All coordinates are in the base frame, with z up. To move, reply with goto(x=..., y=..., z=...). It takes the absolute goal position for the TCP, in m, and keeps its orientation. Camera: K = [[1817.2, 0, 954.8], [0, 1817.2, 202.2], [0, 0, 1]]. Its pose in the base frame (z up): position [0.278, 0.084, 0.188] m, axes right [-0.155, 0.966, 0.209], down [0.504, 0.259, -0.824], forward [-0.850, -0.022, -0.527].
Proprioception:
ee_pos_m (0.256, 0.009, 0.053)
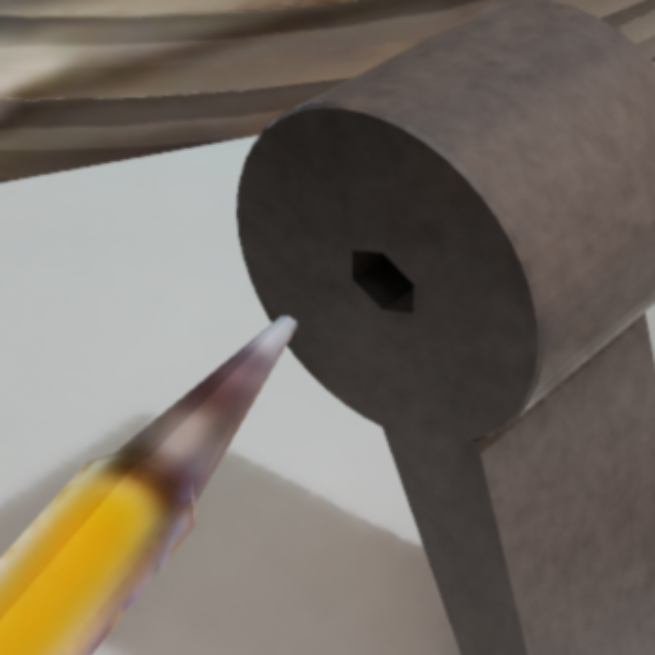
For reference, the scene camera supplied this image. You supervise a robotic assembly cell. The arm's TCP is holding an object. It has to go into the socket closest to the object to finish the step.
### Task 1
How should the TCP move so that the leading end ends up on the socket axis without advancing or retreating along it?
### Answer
goto(x=0.257, y=0.012, z=0.053)
